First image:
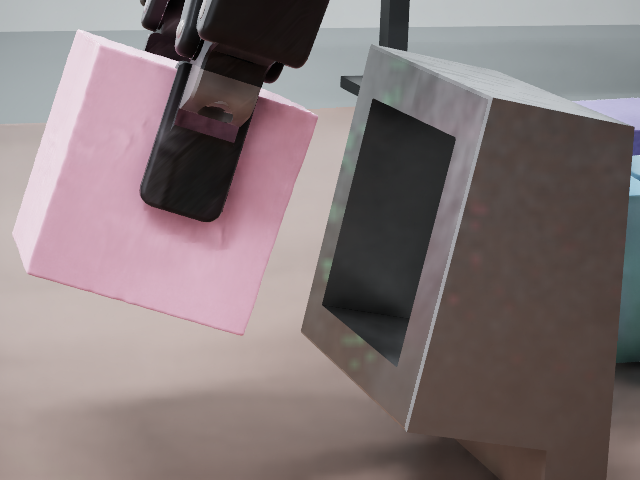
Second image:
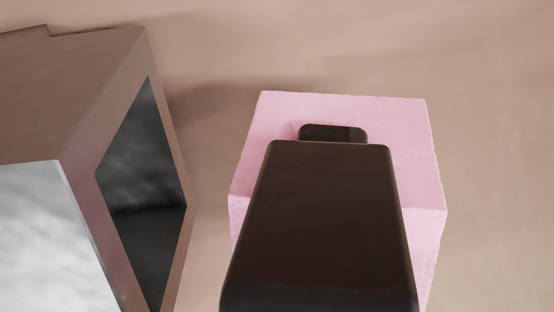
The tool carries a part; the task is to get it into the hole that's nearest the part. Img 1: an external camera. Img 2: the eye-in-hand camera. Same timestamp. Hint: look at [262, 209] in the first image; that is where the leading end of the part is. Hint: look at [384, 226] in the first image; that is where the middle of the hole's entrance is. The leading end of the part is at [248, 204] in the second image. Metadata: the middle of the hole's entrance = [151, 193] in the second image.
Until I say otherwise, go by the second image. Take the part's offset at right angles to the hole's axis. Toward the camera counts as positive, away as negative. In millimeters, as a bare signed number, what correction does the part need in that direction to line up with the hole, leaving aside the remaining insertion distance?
9.4
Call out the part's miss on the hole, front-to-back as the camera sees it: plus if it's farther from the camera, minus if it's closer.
+9.4 mm
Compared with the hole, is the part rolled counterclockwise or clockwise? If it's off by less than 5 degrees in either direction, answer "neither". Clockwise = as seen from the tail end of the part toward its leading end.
neither
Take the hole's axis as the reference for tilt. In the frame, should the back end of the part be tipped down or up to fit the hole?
up
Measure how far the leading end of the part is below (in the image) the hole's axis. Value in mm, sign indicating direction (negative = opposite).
7.2
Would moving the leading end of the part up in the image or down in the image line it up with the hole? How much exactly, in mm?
7.2 mm up
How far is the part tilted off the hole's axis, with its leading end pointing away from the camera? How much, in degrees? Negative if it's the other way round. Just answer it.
0
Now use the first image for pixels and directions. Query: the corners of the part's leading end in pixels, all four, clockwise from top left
[276, 91], [322, 116], [247, 340], [209, 291]
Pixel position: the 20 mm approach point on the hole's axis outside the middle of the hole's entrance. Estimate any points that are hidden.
[318, 215]
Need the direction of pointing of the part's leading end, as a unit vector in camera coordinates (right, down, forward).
[0.92, 0.28, 0.27]
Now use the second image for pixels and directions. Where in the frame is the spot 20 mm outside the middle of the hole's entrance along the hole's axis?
[207, 187]
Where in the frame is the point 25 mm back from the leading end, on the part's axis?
[318, 208]
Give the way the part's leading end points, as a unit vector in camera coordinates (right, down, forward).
[-0.99, -0.05, 0.11]
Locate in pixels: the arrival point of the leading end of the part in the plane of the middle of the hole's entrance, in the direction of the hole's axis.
[161, 212]
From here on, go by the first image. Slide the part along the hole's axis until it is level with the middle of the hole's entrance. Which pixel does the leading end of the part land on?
[367, 228]
